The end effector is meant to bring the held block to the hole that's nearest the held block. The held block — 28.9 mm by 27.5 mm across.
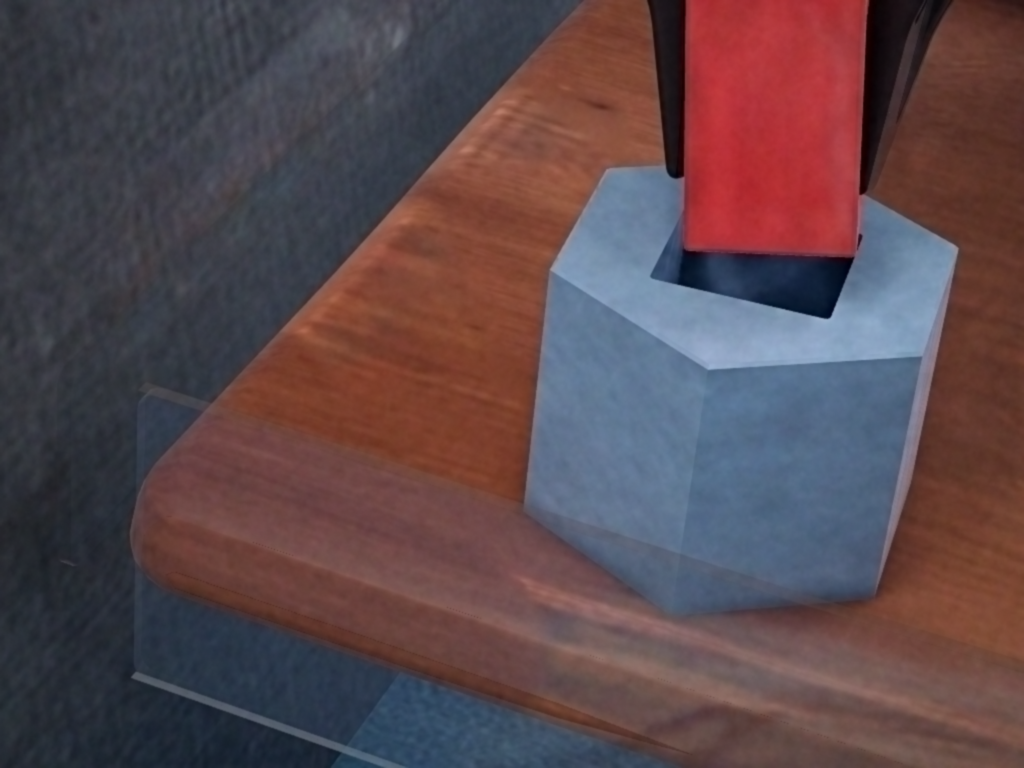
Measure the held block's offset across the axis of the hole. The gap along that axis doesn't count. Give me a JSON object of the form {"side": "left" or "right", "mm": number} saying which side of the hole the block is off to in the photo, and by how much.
{"side": "right", "mm": 2.0}
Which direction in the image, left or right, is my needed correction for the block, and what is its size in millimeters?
Left, 2.0 mm
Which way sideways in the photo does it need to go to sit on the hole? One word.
left
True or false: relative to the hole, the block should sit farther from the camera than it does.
True
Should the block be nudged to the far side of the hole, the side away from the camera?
Yes
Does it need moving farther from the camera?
Yes.
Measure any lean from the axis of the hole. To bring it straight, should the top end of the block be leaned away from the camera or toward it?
Lean it 9 degrees toward the camera.
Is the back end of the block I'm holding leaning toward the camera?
No.
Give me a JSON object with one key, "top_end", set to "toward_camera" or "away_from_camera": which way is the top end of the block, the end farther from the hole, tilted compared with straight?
{"top_end": "away_from_camera"}
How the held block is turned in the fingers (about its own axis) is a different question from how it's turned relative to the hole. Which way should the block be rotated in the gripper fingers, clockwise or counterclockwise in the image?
Clockwise
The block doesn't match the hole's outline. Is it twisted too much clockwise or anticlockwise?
anticlockwise
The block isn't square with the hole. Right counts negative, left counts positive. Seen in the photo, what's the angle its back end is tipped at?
7°
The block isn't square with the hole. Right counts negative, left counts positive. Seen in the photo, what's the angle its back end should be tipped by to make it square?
-7°
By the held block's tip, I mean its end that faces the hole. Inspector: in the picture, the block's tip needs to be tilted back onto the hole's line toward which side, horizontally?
Left
